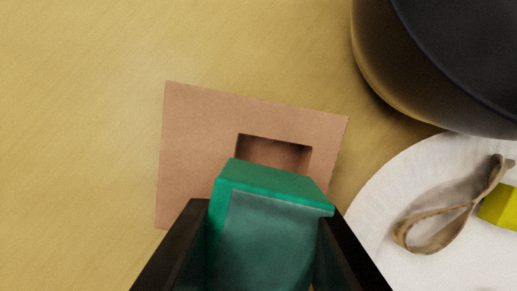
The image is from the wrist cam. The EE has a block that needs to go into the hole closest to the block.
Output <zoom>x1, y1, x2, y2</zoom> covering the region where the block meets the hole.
<zoom>120, 61, 350, 291</zoom>
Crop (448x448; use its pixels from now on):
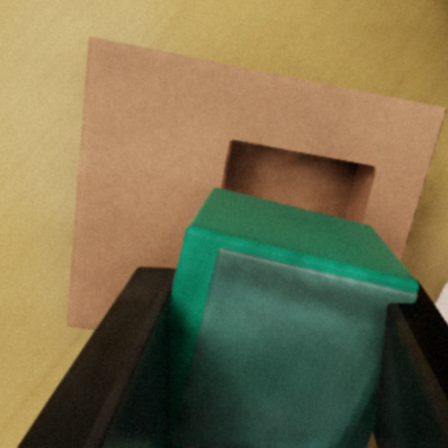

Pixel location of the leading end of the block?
(272, 283)

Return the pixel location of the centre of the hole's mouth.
(288, 225)

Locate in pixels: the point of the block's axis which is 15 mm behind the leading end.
(273, 326)

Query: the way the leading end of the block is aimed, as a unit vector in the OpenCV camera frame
[0.00, -0.16, 0.99]

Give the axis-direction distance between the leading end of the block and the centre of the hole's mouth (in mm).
18

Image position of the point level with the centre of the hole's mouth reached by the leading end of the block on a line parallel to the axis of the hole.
(270, 245)

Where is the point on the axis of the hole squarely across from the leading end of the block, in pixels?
(295, 259)

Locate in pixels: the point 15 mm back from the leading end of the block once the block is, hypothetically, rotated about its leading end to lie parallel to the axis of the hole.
(274, 331)

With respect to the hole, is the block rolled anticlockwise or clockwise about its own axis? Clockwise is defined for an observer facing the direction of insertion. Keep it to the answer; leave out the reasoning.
Clockwise

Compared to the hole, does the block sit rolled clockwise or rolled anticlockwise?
Clockwise

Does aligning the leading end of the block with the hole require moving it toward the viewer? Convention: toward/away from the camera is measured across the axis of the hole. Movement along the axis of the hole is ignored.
Yes

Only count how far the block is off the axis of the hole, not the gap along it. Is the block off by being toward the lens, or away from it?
Away from the lens, 5 mm.

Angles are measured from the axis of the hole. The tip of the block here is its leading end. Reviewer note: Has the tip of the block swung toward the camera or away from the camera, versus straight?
The tip has swung 4° away from the camera.

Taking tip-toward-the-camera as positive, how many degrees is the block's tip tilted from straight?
-4 degrees
